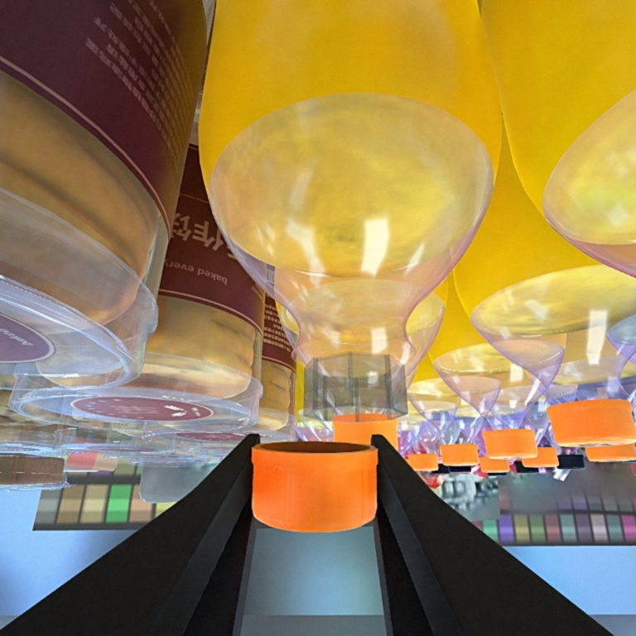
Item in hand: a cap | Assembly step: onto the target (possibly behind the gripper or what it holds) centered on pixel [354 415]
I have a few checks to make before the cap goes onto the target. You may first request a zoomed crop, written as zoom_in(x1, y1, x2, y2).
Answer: zoom_in(160, 306, 490, 636)
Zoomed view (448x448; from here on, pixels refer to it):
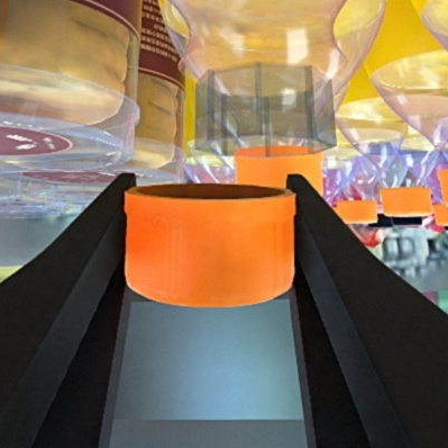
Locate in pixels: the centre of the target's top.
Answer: (264, 147)
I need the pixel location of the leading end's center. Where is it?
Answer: (210, 190)
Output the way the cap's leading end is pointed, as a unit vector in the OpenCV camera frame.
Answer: [0.01, -0.98, 0.21]
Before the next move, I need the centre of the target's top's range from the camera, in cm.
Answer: 10.6 cm
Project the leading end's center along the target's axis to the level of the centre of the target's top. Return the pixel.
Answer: (210, 150)
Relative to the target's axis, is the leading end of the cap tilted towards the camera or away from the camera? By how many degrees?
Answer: Towards, 11°
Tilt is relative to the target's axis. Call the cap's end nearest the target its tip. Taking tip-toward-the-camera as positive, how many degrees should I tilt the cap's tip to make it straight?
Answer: -11 degrees
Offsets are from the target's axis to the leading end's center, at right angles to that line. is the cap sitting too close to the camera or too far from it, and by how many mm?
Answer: too far from the camera, 3 mm
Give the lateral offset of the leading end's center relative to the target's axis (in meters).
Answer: 0.010 m
